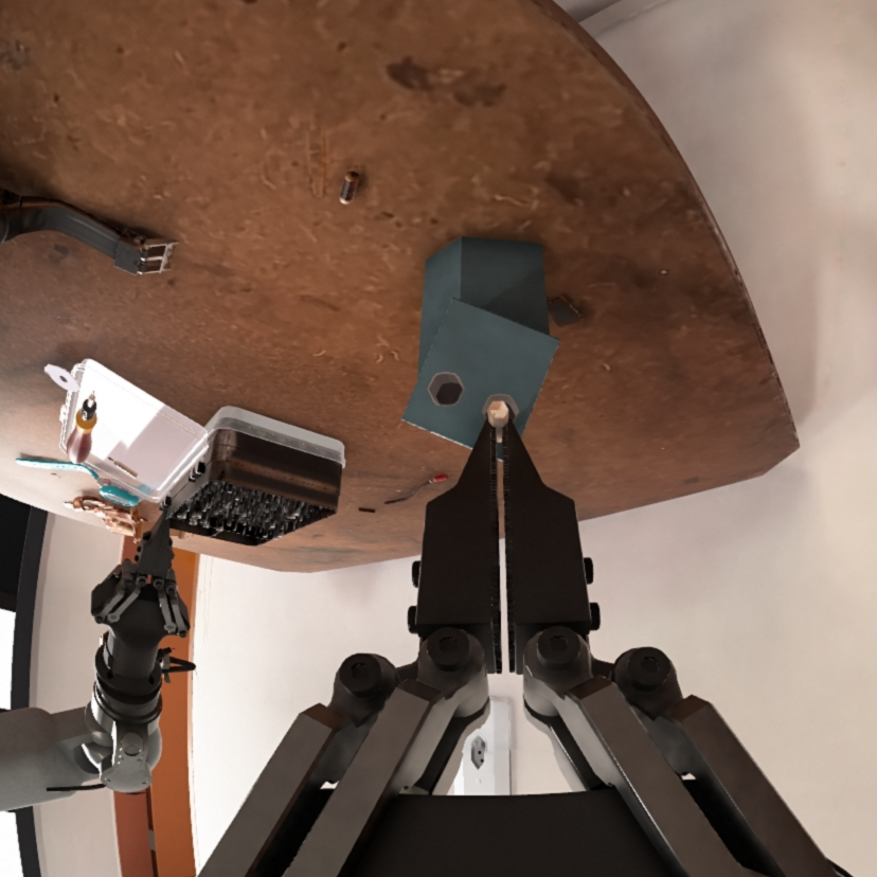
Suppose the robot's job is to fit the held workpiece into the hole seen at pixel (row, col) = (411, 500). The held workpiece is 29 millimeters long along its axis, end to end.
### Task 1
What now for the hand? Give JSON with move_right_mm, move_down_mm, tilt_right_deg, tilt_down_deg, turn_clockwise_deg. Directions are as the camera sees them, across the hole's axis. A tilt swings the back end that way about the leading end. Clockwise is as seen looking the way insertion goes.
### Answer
{"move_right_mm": 0.2, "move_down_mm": -7.7, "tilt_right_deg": 1, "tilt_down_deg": 10, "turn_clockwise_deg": 0}
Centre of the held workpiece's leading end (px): (499, 438)
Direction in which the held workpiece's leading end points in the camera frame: [-0.02, 0.22, 0.97]
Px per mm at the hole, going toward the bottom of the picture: 3.6
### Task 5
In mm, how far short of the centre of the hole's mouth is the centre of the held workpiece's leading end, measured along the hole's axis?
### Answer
Unclear from nearly end-on: about 2 to 18 mm. A side view would settle it.
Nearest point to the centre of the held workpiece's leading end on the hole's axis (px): (500, 409)
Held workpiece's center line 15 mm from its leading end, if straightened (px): (499, 435)
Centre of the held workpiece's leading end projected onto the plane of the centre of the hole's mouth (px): (499, 439)
